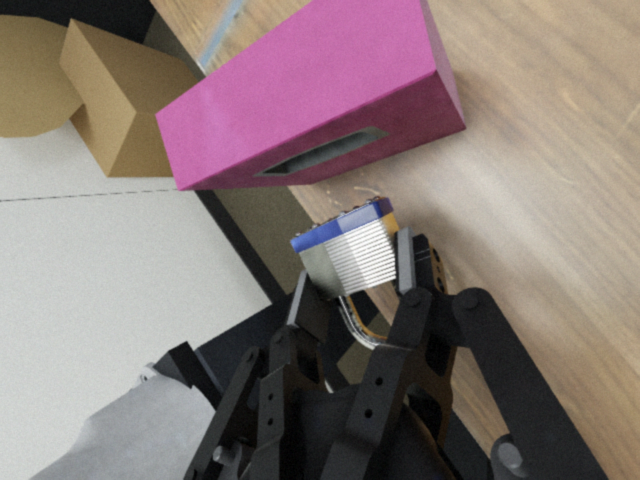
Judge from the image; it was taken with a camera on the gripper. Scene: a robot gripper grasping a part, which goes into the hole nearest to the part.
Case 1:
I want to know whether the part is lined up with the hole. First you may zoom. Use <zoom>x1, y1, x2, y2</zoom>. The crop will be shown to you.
<zoom>150, 90, 440, 380</zoom>
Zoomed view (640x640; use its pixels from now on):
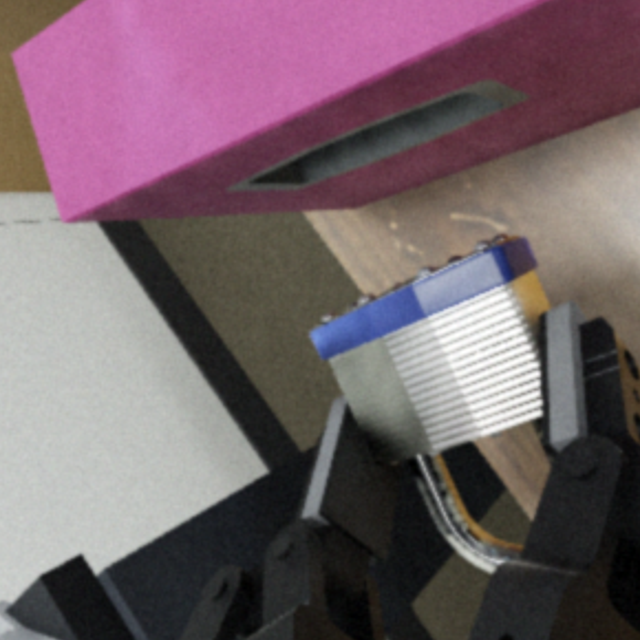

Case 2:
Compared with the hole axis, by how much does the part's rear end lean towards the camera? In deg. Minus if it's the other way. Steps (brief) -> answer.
If it were straight, the part would be seen about 89° from end-on
It's seen about 88° from end-on
Its rear end leans 89 - 88 = 1° closer to the camera, so its leading end points farther from the camera
=> 1

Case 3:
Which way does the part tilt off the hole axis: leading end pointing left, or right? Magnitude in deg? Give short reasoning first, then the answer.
Leading end at (409, 275)
50 mm back along its center line: (496, 472)
If it were straight, that would be at (465, 481)
The difference has a component of 32.5 px right
At about 4.3 px/mm, that's 32.5 / 4.3 = 7.6 mm
Its rear end leans asin(7.6 / 50) = 9° that way, so its leading end points left
=> 9° left

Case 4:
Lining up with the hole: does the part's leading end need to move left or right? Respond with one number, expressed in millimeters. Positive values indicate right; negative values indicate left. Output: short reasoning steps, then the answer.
Leading end at (409, 275), hole at (372, 145)
Gap along the axis ≈ 29.9 mm
Pushed straight in, it lands at (375, 148)
Its miss has a component of 1.4 px right
Scale that way ≈ 4.46 px/mm
Offset = 1.4 / 4.46 = 0.3 mm
=> -0.3
